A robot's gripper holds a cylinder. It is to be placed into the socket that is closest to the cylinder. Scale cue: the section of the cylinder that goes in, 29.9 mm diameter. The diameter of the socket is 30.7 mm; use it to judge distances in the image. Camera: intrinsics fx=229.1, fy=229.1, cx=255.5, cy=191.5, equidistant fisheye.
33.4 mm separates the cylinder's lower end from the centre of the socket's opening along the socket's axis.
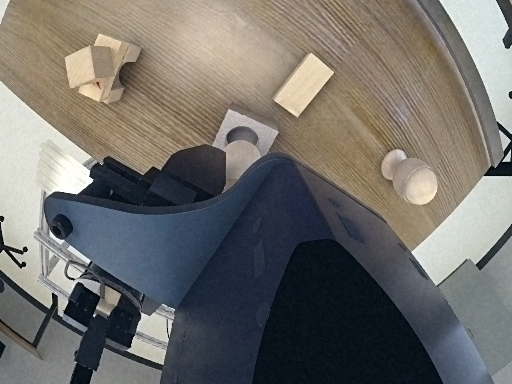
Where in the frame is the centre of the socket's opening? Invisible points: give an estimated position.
(241, 143)
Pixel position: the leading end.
(240, 159)
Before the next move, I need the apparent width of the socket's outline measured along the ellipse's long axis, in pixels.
35
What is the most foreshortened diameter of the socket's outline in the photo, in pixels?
33
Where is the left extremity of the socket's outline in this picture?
(224, 142)
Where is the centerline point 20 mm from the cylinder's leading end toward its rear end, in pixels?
(240, 166)
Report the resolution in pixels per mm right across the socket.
1.1
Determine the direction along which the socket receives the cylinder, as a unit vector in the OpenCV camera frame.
[-0.04, -0.50, 0.87]
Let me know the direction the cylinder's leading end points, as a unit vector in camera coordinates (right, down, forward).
[-0.07, -0.36, 0.93]
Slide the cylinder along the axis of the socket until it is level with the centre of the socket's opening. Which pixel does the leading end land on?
(241, 145)
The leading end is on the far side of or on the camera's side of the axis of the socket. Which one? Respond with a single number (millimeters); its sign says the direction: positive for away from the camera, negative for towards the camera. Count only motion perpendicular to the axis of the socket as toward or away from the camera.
2.7
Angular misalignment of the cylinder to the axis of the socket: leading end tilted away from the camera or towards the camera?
away
